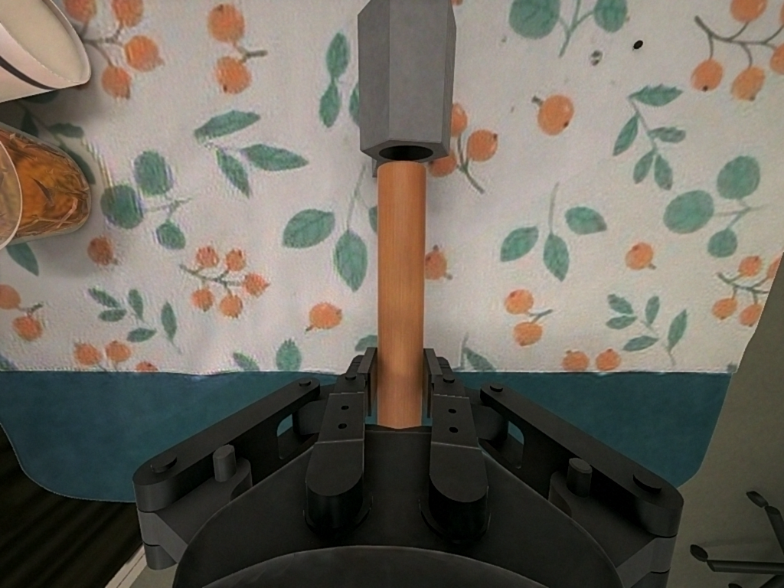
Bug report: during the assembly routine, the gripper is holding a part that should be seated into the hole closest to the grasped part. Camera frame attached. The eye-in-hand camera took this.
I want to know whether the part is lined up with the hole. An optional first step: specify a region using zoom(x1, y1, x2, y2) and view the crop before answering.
zoom(260, 70, 530, 340)
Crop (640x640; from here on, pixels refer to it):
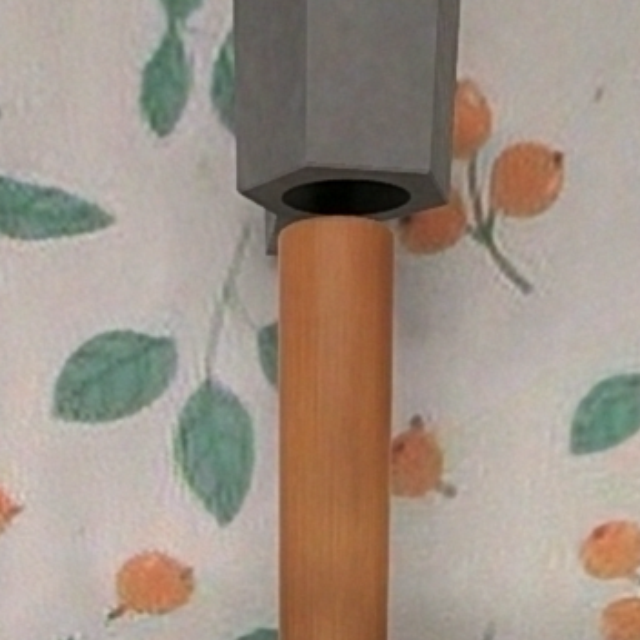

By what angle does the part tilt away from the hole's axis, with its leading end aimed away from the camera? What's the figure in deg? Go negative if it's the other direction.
5
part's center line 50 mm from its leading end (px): [334, 465]
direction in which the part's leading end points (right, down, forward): [0.01, -0.99, -0.16]
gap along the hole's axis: 6.7 mm
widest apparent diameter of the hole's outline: 130 px
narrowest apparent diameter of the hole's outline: 37 px
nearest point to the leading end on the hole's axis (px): [345, 233]
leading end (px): [336, 234]
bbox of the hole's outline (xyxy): [281, 178, 411, 215]
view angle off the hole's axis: 76°
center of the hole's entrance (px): [345, 199]

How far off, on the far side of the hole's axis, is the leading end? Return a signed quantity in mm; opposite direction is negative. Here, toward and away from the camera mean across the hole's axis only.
1.0
